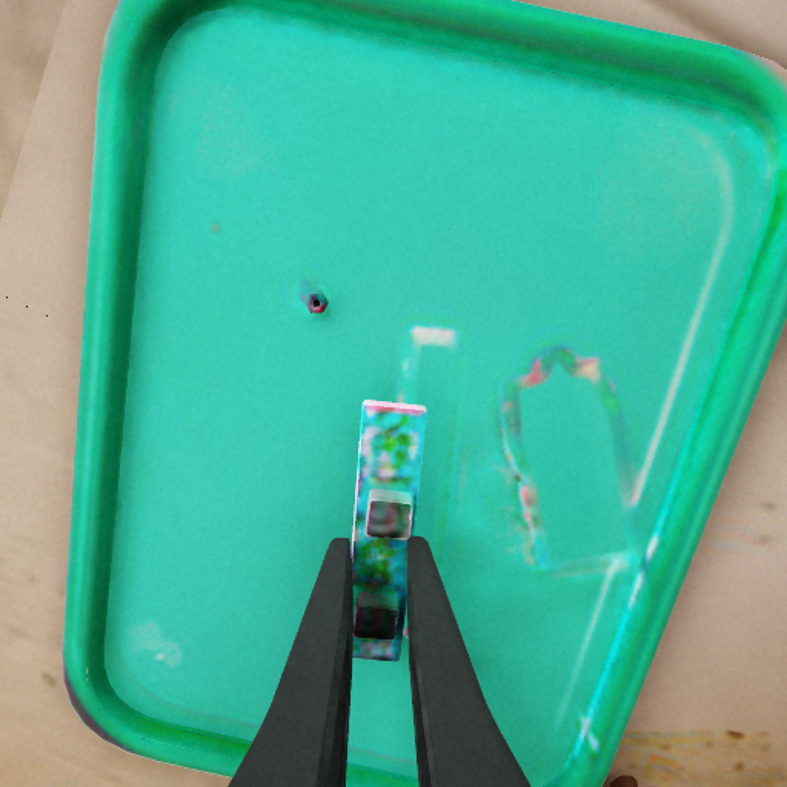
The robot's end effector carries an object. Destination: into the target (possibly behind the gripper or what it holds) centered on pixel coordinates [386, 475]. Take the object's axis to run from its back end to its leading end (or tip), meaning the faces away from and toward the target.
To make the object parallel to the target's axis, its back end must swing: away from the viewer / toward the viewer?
toward

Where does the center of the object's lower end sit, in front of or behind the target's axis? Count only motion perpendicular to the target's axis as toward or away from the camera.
behind

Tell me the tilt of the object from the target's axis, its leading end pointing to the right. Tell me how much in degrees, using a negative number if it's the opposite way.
-5

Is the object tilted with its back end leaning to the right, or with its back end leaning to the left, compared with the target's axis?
right

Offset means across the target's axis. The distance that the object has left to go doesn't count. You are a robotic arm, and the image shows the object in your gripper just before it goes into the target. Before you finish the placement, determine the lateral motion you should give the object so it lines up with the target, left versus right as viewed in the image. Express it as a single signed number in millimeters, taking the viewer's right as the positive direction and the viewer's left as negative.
-1.4 mm

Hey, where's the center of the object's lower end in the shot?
[382, 538]

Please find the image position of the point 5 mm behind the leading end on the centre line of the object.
[382, 554]

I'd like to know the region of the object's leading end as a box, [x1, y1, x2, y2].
[344, 399, 428, 654]

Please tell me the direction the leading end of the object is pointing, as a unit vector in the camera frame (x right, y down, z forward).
[-0.02, -0.31, 0.95]

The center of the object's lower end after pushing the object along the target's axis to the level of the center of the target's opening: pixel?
[388, 501]

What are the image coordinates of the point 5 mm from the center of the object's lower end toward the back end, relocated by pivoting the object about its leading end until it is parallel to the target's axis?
[380, 552]
